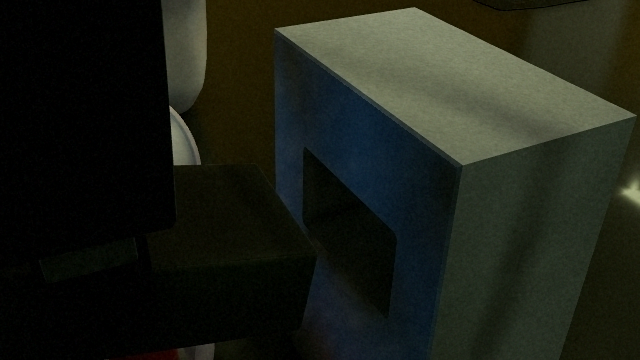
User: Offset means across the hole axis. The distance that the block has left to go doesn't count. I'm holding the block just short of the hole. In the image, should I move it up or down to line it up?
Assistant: down
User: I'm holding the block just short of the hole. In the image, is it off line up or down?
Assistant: up
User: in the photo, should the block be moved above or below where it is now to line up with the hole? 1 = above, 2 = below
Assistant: 2
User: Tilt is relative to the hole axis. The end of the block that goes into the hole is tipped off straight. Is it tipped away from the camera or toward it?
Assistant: away
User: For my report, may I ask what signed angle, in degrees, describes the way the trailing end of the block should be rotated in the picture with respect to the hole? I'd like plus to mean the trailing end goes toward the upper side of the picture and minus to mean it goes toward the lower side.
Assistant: -11°
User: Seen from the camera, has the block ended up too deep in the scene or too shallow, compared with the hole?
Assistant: Too deep
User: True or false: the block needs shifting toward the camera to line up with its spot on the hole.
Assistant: True
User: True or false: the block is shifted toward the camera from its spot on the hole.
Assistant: False
